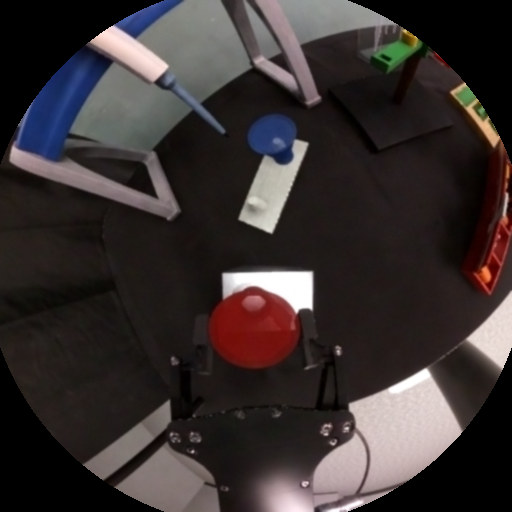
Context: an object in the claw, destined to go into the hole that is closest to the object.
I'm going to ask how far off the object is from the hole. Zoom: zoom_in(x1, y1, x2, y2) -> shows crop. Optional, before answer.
zoom_in(210, 280, 310, 380)
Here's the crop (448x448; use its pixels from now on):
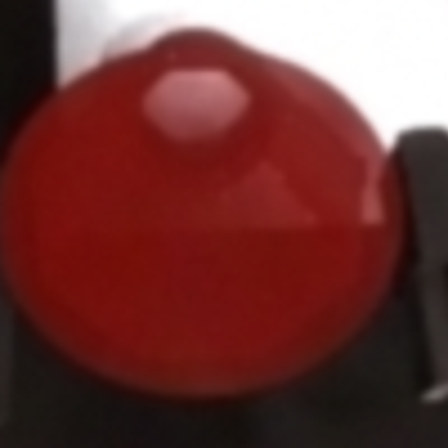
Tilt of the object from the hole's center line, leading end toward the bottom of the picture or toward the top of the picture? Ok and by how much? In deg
Up, 5.8 deg
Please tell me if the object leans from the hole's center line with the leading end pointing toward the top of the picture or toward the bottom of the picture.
Up
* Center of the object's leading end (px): (196, 92)
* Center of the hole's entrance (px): (181, 92)
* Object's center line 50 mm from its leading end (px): (199, 204)
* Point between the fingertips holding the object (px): (198, 199)
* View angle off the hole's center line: 12.2 deg
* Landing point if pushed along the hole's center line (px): (196, 91)
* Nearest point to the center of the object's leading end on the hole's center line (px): (181, 93)
